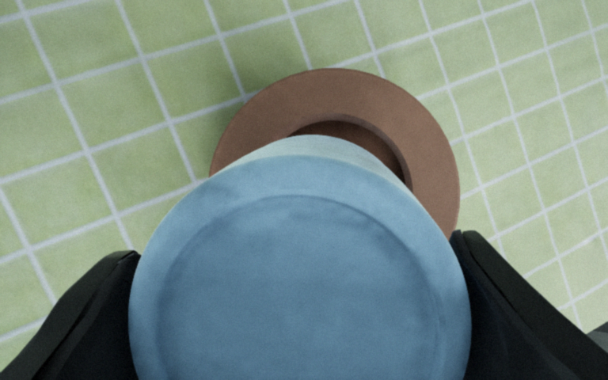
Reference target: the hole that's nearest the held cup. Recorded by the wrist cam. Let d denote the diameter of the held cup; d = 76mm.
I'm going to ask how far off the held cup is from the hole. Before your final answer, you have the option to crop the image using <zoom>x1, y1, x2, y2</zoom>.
<zoom>140, 10, 490, 360</zoom>
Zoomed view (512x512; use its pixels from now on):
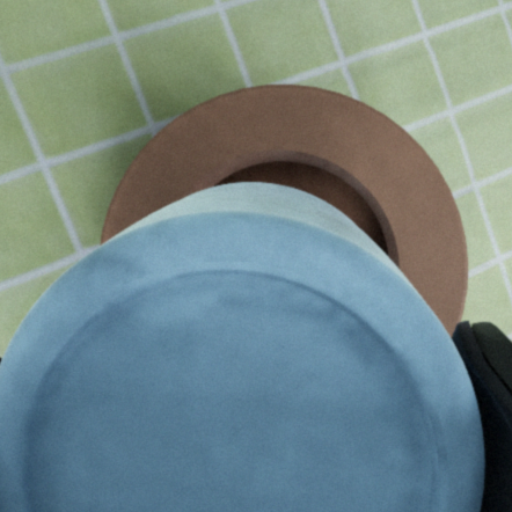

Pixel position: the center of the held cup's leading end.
[250, 330]

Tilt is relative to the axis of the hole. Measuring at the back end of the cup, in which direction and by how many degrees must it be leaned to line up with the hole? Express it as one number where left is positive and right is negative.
+5°

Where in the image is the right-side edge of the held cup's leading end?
[399, 330]

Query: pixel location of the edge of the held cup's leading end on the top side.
[249, 181]

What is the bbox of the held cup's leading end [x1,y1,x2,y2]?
[104, 182, 399, 472]

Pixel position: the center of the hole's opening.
[274, 271]

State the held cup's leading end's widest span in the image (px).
295

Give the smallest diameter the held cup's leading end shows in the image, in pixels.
288

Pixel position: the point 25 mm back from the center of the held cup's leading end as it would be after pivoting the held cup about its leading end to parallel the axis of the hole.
[235, 348]

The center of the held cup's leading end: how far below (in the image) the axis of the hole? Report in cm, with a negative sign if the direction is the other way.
+1.33

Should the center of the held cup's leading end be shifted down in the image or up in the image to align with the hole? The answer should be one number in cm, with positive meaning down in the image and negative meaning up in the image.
-1.33

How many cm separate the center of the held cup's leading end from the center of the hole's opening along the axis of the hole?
Hard to tell when looking along the axis: roughly 2.90 to 4.80 cm. A look from the side would help.

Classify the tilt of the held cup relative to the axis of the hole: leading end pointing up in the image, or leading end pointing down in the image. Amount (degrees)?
2° up

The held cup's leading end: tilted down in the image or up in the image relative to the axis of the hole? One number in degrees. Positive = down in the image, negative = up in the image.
-2

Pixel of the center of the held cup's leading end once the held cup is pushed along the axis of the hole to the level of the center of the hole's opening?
[263, 312]

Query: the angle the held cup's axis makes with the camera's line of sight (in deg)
11
